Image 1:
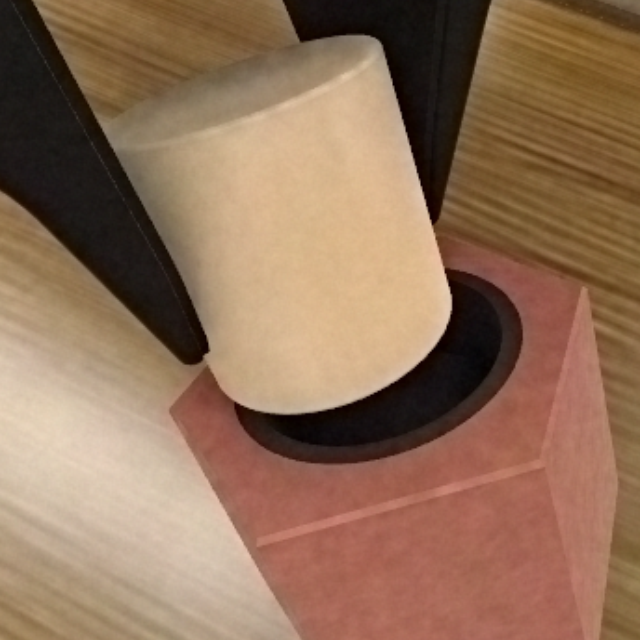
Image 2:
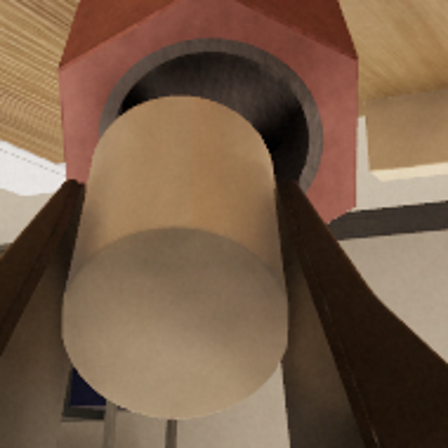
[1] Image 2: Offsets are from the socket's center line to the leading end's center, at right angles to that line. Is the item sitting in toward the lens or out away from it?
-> out
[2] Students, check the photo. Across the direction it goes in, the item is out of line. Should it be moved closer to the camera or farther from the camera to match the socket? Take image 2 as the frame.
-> Closer
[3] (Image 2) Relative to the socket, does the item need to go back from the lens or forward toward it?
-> Forward toward the lens, 1.5 mm.
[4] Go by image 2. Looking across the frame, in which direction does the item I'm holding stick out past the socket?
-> To the left.
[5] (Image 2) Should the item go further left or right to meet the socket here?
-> right
